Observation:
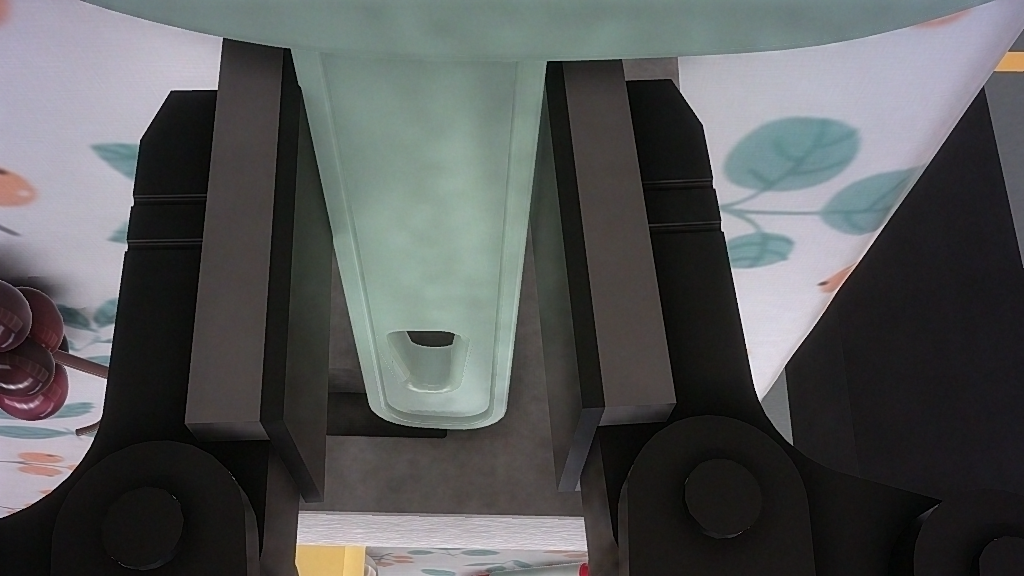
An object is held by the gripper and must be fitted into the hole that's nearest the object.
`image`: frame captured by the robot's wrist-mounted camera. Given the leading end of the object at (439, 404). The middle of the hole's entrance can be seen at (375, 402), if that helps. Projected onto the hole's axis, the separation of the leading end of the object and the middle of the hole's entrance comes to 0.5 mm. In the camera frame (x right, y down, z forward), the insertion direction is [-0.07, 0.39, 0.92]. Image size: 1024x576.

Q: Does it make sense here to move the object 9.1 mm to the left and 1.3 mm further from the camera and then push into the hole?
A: Not yet. Tilt the object's tail end 7° nearer to the camera, pivoting on its leading end. Then make that move, and slide it straight in.
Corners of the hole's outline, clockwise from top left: (304, 367), (449, 371), (447, 438), (297, 434)
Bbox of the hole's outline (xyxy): [297, 367, 449, 438]
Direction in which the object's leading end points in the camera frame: [-0.07, 0.50, 0.86]
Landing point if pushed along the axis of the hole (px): (439, 405)
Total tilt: 7°
